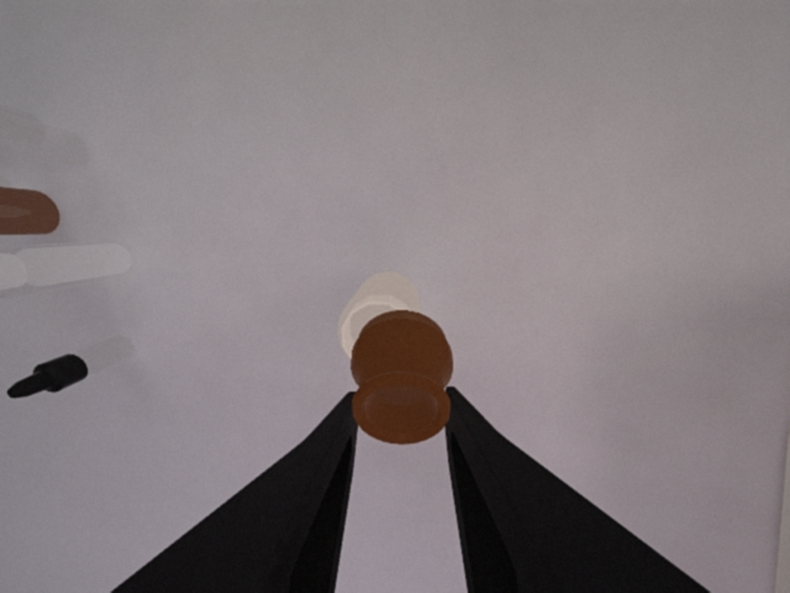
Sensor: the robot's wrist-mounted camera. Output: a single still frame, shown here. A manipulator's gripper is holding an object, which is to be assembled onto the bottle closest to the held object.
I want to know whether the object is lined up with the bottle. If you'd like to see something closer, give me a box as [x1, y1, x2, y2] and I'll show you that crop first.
[310, 250, 540, 480]
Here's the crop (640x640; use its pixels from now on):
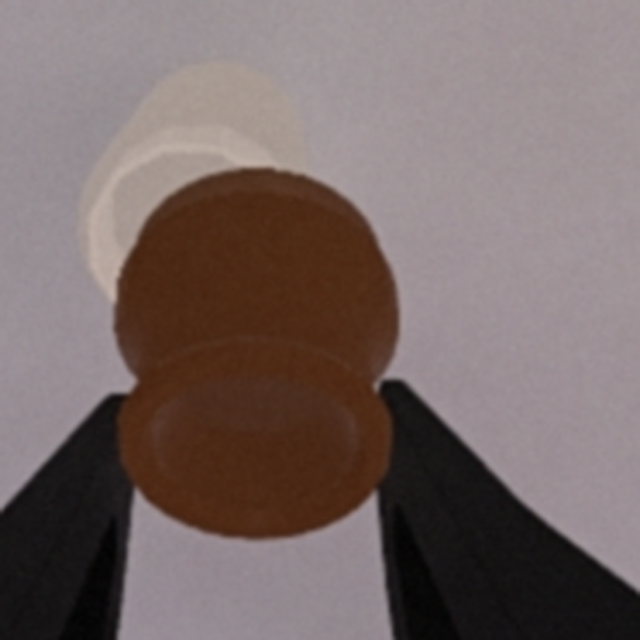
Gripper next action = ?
Swing the object's rear end 3 degrees to the left and 15 degrees toward the viewer, pivoting on its leading end. Move the object 10.7 mm to the left. Then slide it straight on.
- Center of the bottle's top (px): (192, 243)
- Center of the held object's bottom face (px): (256, 273)
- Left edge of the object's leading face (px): (131, 259)
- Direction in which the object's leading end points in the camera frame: [0.03, -0.49, 0.87]
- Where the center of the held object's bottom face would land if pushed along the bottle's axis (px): (257, 254)
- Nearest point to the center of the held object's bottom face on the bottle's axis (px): (188, 261)
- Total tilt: 16 degrees
